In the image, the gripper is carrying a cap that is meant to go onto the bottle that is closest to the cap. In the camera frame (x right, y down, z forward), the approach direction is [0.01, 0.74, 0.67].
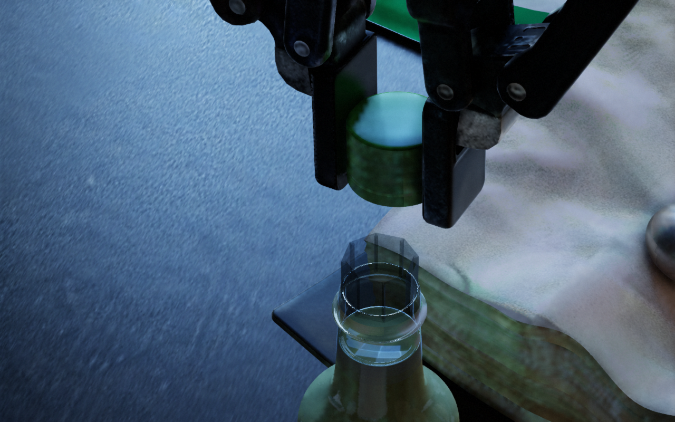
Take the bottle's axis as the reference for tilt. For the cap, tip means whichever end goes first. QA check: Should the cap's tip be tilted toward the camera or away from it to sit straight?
The tip should be tilted 4° away from the camera.
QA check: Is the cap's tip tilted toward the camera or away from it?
The tip is tilted 4° toward the camera.
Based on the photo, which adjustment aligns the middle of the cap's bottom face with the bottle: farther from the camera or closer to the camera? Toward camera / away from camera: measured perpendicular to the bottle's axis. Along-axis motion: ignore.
farther
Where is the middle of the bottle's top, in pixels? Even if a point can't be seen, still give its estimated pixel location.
(380, 259)
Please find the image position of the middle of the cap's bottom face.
(397, 176)
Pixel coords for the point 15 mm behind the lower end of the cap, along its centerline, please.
(397, 128)
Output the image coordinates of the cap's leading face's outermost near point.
(397, 207)
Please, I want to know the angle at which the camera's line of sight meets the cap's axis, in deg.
53°
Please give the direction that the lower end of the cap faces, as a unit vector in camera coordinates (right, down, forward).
[0.03, 0.78, 0.62]
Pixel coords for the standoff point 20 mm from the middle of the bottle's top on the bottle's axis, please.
(380, 202)
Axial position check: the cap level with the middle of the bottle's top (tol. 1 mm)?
no
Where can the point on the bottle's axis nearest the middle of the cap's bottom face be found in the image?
(380, 174)
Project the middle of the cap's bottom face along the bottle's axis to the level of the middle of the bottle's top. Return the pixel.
(396, 261)
